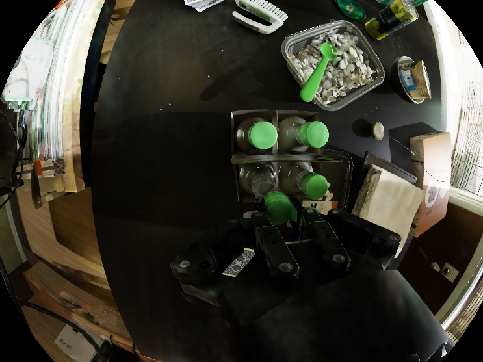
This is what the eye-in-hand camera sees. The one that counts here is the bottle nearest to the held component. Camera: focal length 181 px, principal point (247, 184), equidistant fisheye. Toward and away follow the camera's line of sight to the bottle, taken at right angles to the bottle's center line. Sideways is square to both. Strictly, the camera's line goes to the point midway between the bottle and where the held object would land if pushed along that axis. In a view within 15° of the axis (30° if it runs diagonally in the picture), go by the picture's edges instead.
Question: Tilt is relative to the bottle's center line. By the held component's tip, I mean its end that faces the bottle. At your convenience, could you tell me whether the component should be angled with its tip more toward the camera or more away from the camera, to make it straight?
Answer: Away
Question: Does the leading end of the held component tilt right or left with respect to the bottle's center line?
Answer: Right
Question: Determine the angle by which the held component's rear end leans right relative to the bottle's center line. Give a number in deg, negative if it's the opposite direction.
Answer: -4.8
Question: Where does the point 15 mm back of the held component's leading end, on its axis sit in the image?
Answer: (278, 211)
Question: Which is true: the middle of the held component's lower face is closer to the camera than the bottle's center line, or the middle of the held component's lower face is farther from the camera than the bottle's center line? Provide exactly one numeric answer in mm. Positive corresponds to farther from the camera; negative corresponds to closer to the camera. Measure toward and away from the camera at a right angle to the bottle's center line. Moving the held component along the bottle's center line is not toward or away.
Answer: 13.1
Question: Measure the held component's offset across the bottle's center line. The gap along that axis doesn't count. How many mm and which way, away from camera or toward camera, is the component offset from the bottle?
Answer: 13.1 mm away from the camera.
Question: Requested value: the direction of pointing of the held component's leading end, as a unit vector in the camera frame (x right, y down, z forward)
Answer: [-0.05, -0.39, 0.92]
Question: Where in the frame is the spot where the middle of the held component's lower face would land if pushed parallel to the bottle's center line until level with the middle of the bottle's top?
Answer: (273, 201)
